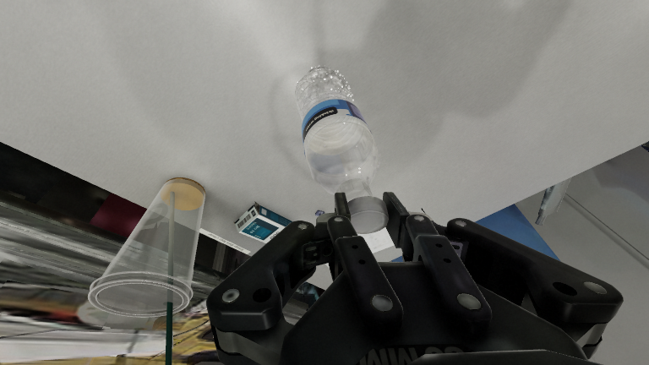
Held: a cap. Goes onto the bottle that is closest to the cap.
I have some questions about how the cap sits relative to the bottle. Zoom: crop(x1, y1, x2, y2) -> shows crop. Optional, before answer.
crop(300, 160, 400, 260)
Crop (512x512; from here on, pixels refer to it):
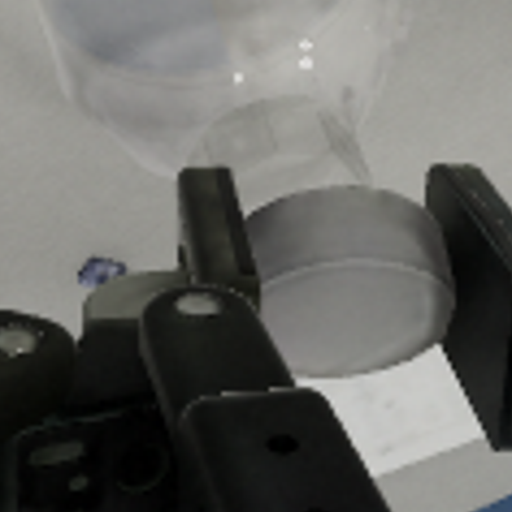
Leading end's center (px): (330, 248)
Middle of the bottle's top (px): (286, 205)
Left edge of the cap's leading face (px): (222, 268)
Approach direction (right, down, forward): [-0.14, -0.67, 0.73]
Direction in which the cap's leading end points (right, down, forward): [-0.02, -0.76, 0.65]
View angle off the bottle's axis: 49.2°
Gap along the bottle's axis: 7.5 mm
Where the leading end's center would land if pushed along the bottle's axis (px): (316, 208)
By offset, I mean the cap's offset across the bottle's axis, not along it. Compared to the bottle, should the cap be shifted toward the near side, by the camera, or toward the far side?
Toward the near side, 2.5 mm.
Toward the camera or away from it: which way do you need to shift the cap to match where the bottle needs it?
Toward
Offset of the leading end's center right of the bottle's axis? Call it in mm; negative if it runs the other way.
+3.6
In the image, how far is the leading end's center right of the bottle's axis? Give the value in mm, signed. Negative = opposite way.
+3.6
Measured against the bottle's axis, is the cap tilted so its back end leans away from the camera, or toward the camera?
Away
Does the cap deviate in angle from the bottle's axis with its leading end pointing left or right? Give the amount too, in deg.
Right, 8.3°
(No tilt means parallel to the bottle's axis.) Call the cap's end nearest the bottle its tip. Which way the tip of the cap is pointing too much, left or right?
It points too much to the right.
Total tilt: 9.2°
